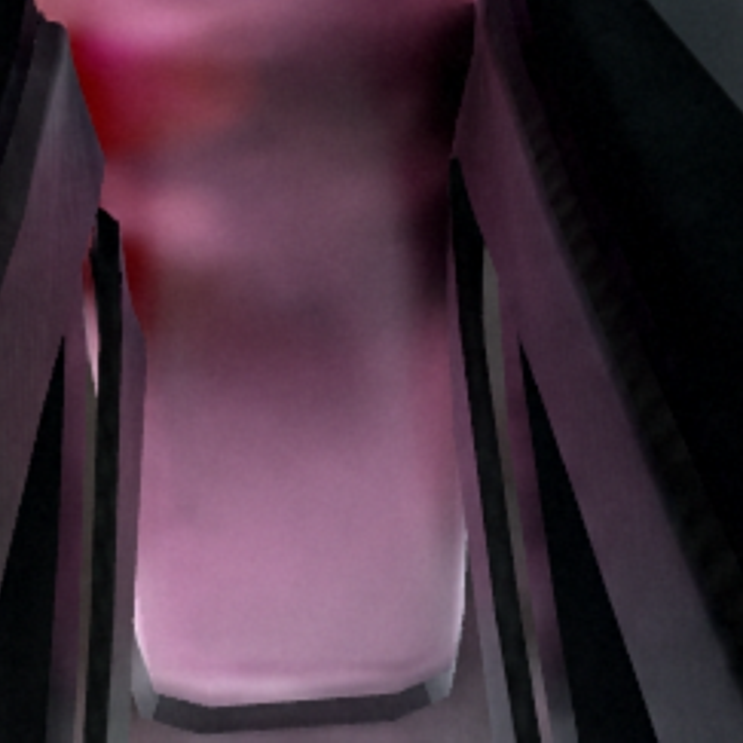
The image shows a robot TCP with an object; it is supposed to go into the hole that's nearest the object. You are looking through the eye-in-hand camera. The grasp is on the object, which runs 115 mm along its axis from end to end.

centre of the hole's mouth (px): (289, 620)
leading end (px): (299, 614)
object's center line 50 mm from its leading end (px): (267, 139)
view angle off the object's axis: 24.3°
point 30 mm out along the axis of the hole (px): (282, 416)
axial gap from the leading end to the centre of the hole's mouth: 1.1 mm
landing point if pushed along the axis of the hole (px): (299, 620)
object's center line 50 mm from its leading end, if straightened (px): (288, 221)
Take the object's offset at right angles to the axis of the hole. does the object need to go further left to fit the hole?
yes
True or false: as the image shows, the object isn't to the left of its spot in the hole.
True
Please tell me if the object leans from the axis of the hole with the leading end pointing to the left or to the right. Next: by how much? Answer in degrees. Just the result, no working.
right, 1.0°
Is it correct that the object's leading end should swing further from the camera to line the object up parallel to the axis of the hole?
yes
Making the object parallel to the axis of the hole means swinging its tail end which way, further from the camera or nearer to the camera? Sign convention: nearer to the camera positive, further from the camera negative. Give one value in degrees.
5.1
